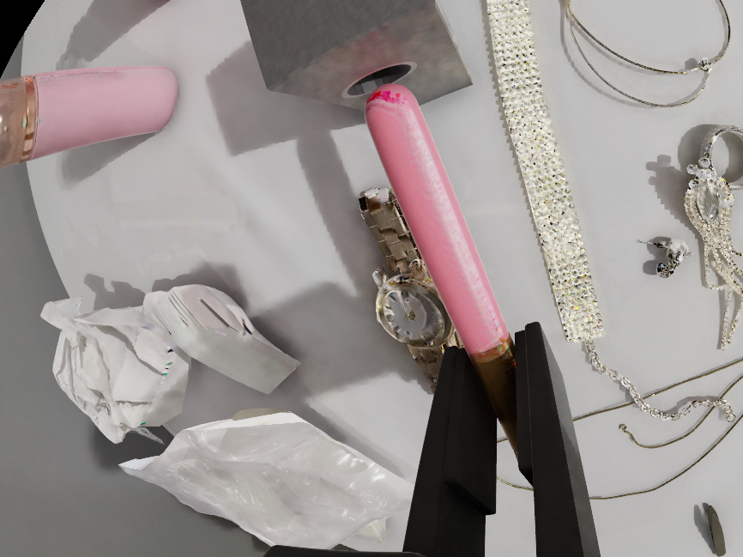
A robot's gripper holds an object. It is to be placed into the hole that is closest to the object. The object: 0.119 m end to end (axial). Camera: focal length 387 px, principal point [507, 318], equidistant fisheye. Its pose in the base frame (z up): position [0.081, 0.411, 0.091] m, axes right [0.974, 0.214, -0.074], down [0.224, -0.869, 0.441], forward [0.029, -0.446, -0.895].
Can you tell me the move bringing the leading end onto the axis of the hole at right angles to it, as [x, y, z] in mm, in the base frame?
[0.9, 0.6, 3.1]
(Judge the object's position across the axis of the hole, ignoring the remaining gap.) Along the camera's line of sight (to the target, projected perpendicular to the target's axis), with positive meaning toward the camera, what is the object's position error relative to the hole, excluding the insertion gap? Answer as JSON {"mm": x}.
{"mm": -3.3}
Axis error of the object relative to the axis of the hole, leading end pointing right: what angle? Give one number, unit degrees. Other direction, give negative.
-1
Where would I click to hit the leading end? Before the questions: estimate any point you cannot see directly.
[381, 86]
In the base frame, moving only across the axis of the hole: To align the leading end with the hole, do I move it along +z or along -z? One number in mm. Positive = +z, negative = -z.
3.1
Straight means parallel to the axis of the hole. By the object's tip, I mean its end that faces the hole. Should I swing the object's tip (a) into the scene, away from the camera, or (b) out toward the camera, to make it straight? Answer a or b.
b
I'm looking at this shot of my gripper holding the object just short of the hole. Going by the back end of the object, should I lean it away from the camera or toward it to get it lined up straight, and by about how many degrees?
Away from the camera, 2°
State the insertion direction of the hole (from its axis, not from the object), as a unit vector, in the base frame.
[-0.53, 0.85, 0.00]
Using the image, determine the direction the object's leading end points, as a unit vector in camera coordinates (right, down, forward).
[-0.35, -0.86, -0.37]
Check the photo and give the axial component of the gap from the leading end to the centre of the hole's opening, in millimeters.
0.9
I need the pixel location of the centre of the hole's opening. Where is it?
[379, 80]
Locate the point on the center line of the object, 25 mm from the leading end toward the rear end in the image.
[419, 178]
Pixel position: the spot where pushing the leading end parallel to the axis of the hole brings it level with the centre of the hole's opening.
[380, 83]
